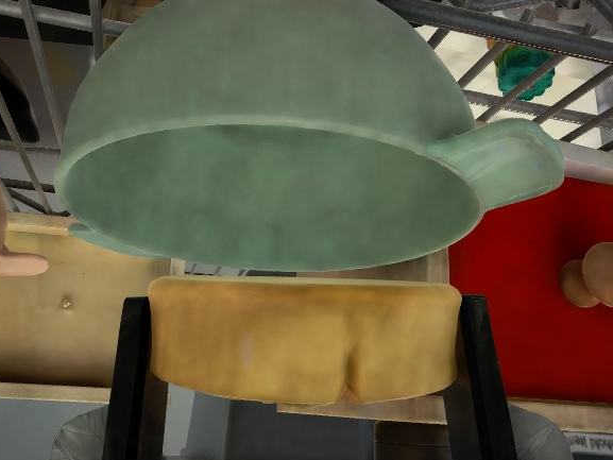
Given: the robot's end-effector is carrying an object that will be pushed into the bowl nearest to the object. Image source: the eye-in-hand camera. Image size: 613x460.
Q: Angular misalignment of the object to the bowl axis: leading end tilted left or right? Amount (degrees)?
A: Left, 1°
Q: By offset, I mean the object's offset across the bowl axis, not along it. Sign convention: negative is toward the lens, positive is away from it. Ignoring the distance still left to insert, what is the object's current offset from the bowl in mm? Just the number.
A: -21.8
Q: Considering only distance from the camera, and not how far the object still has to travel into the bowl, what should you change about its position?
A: Move it farther from the camera
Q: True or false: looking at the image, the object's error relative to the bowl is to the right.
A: True
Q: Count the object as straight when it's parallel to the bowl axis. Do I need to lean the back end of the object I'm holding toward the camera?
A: Yes.
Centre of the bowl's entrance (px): (267, 220)
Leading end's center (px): (302, 279)
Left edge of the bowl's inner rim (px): (73, 212)
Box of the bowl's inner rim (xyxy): [64, 125, 475, 268]
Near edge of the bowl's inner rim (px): (263, 123)
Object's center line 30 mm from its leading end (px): (299, 402)
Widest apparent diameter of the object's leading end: 307 px
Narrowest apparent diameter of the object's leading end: 7 px
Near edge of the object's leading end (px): (311, 283)
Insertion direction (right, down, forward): [0.05, -0.96, 0.27]
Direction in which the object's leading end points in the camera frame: [0.03, -1.00, 0.02]
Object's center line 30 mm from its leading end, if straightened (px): (298, 406)
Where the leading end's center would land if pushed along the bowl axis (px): (305, 194)
